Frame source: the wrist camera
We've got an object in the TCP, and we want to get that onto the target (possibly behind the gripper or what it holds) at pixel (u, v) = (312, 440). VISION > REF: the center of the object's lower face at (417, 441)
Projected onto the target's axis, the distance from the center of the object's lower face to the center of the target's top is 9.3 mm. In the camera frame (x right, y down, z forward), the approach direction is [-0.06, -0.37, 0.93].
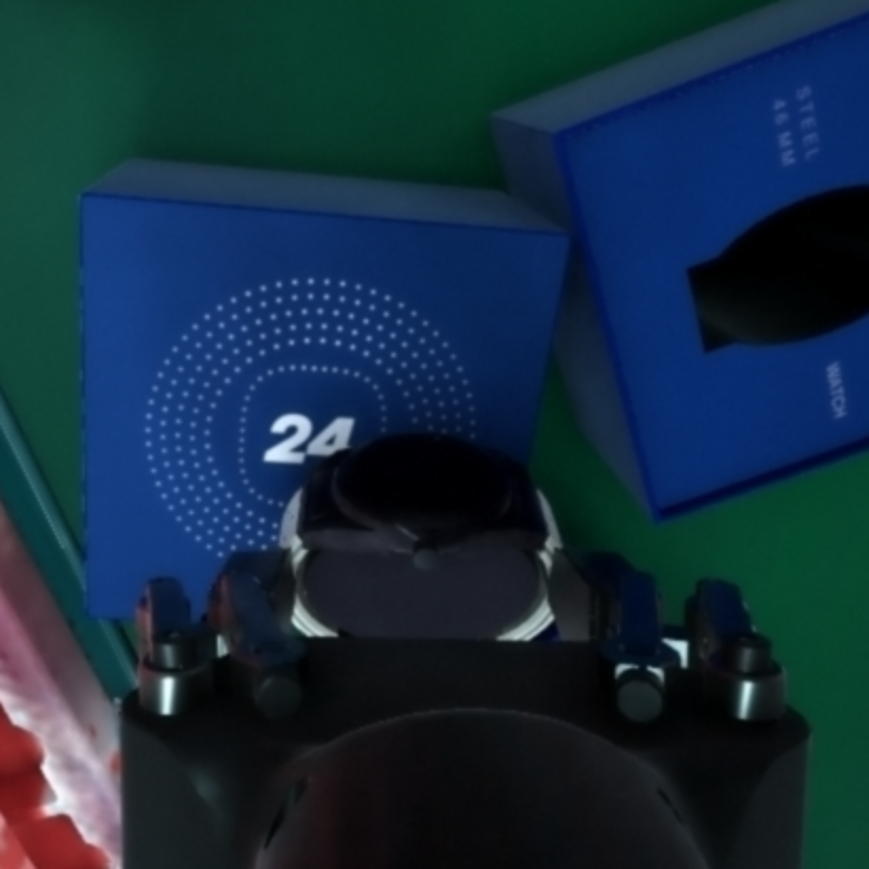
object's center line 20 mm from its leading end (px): (420, 484)
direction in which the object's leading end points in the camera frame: [0.03, -0.48, 0.88]
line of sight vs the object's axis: 32 degrees
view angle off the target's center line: 25 degrees
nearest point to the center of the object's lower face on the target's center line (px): (313, 454)
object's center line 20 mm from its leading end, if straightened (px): (429, 475)
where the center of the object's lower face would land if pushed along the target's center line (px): (412, 427)

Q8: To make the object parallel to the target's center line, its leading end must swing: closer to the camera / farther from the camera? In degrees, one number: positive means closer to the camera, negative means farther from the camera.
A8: -6

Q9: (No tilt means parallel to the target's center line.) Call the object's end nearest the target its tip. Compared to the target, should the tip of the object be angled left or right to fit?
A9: Left.
